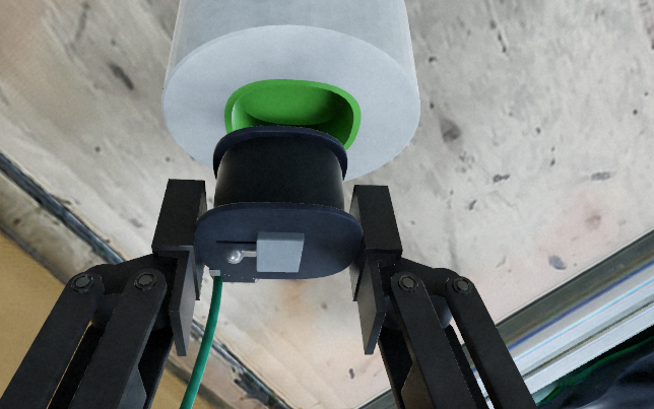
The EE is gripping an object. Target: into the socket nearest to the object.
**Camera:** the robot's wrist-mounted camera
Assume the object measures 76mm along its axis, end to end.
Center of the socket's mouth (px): [292, 125]
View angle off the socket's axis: 52.8 degrees
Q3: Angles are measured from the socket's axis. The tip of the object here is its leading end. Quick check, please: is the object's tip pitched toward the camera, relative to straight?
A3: No
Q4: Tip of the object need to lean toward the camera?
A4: Yes
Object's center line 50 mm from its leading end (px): [275, 391]
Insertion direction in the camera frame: [-0.02, -0.86, 0.51]
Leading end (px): [280, 166]
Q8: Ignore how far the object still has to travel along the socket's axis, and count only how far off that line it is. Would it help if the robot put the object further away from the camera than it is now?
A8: Yes
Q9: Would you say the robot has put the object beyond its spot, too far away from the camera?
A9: No
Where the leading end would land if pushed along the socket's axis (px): [282, 104]
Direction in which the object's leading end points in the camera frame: [-0.03, -0.85, 0.53]
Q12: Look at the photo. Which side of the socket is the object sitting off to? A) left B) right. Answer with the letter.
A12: A
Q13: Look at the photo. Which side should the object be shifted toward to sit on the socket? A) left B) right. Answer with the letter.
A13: B
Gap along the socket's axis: 19.0 mm
